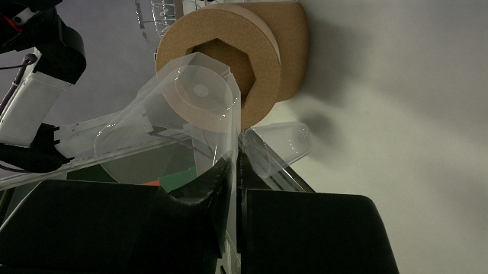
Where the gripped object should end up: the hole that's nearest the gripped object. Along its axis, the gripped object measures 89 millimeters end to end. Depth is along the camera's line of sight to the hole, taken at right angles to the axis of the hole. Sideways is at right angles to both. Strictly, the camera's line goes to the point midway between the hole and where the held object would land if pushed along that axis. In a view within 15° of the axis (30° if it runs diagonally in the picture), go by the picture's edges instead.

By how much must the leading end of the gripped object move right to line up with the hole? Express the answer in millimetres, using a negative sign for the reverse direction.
8.3
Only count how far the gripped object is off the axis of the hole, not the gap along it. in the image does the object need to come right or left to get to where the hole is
right
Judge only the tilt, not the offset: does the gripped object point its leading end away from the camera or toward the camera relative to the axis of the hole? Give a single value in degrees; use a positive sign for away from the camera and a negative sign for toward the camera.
-10.2
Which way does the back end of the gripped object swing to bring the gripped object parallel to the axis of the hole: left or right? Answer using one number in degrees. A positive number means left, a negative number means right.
5.6
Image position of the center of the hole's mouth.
x=217, y=80
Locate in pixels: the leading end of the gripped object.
x=202, y=88
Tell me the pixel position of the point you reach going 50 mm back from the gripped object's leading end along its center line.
x=186, y=128
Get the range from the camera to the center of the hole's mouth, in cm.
22.4 cm
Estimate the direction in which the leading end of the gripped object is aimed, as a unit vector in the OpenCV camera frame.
[0.11, -0.72, 0.68]
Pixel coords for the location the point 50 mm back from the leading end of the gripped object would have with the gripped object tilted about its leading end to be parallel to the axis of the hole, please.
x=184, y=117
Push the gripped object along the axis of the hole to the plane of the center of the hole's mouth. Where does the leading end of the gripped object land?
x=208, y=78
